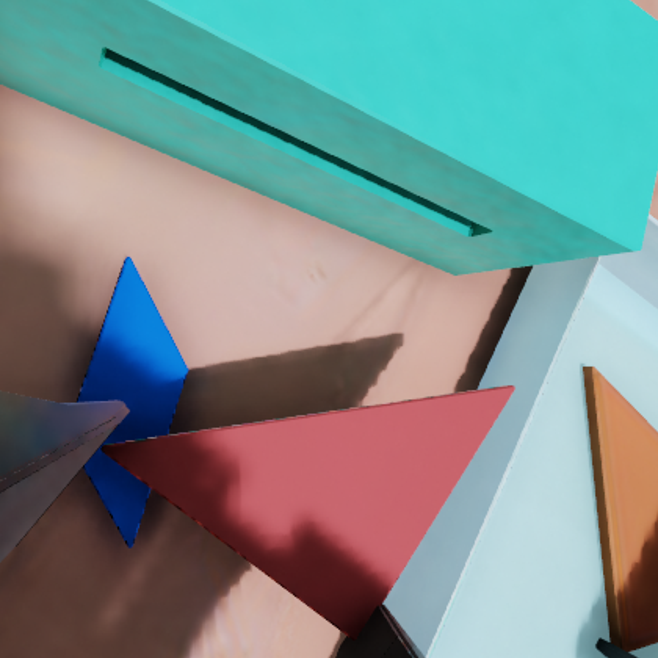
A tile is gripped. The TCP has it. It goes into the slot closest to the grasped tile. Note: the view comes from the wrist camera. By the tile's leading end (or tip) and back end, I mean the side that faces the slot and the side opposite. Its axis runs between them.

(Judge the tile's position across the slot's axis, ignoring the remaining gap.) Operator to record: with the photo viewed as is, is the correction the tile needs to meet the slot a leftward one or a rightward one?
Leftward
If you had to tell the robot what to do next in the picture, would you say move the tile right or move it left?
I'd say move it left.
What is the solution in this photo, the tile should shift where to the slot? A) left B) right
A
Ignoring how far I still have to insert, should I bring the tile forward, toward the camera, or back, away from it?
I should bring it forward.
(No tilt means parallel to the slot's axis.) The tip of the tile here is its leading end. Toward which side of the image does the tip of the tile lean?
Left
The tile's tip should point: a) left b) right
b
